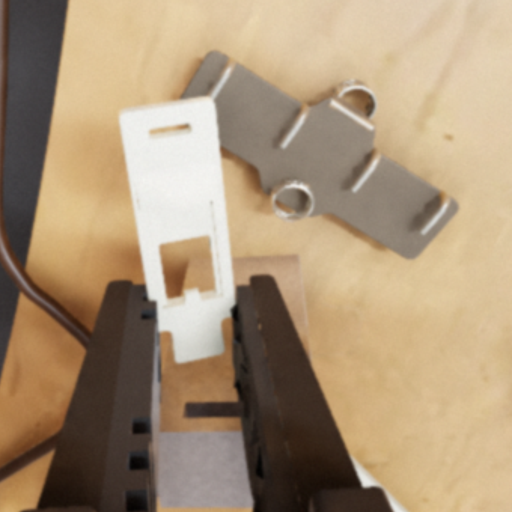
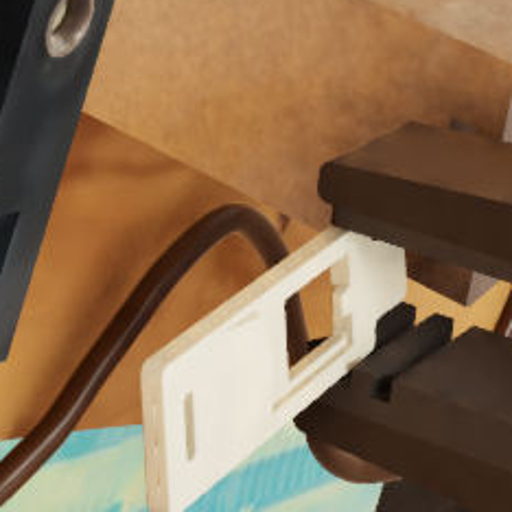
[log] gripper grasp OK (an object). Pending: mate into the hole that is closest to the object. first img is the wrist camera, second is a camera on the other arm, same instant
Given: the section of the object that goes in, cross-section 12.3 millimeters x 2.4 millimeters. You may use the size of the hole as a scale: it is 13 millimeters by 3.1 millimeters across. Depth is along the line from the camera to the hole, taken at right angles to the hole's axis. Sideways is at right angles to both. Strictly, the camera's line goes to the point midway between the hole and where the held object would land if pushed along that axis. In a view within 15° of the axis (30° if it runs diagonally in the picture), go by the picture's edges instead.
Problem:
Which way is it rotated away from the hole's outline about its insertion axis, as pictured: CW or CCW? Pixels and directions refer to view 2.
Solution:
CCW
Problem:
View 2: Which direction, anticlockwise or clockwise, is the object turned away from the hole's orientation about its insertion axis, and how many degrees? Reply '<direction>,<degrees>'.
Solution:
anticlockwise,16.0
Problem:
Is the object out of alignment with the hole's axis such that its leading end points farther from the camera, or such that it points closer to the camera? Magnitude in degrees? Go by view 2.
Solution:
farther, 0.7°
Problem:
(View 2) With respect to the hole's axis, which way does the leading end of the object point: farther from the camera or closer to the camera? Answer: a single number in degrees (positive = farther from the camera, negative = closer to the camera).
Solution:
0.7
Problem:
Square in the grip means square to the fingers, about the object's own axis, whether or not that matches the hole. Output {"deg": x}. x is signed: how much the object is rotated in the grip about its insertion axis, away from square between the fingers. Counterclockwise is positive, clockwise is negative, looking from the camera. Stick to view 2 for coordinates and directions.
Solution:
{"deg": 7.3}
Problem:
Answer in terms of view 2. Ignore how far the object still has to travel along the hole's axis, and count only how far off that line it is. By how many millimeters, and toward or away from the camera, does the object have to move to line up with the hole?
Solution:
2 mm toward the camera.
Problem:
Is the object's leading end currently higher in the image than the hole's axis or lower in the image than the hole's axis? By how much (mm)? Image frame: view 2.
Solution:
lower, 2 mm
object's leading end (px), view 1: (199, 354)
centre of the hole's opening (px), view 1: (224, 409)
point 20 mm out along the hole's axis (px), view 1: (210, 301)
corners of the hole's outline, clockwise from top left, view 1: (185, 402), (265, 401), (265, 416), (182, 418)
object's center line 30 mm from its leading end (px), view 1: (174, 170)
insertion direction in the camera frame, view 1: [0.10, 0.94, 0.31]
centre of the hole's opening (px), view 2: (451, 183)
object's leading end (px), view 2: (394, 254)
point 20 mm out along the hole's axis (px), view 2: (346, 261)
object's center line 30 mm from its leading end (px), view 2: (218, 392)
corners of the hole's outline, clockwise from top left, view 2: (450, 116), (478, 129), (452, 250), (425, 236)
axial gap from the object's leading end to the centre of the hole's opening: 11 mm
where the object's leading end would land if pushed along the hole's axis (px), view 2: (452, 210)
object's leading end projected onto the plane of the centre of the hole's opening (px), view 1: (207, 413)
